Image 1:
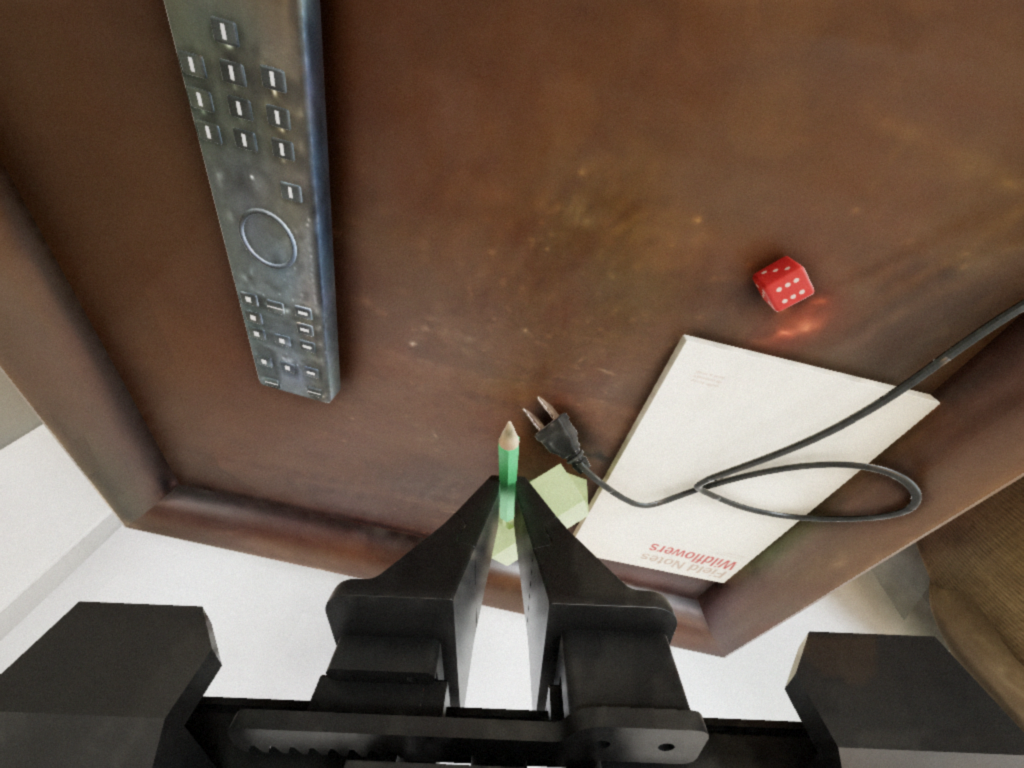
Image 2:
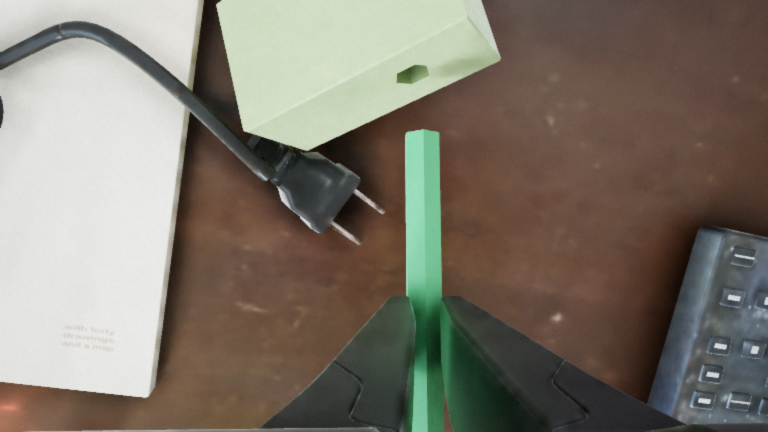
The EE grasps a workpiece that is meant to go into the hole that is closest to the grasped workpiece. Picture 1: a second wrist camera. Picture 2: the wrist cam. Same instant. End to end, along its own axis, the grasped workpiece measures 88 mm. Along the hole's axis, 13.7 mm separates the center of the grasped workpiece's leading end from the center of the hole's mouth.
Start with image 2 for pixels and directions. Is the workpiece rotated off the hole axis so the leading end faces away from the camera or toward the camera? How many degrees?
Toward, 2 degrees

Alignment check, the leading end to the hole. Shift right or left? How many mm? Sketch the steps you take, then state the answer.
Leading end at [421, 134], hole at [413, 74]
Gap along the axis ≈ 13.7 mm
Pushed straight in, it lands at [405, 77]
Its miss has a component of 8.9 px left
Scale that way ≈ 4.63 px/mm
Offset = 8.9 / 4.63 = 1.9 mm
Answer: Right, 1.9 mm

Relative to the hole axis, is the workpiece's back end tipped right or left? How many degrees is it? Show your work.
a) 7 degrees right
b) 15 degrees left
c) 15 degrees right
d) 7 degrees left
Leading end at [421, 134]
50 mm back along its center line: [424, 377]
If it were straight, that would be at [491, 371]
The difference has a component of 66.2 px left
At about 5.1 px/mm, that's 66.2 / 5.1 = 13.0 mm
Its back end leans asin(13.0 / 50) = 15° that way, so its leading end points right
Answer: b
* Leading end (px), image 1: [506, 514]
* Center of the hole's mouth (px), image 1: [509, 521]
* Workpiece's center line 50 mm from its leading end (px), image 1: [508, 472]
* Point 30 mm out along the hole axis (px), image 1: [494, 506]
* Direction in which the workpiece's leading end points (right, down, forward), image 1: [-0.02, 0.60, 0.80]
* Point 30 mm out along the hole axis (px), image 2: [452, 204]
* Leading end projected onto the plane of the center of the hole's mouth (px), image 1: [513, 520]
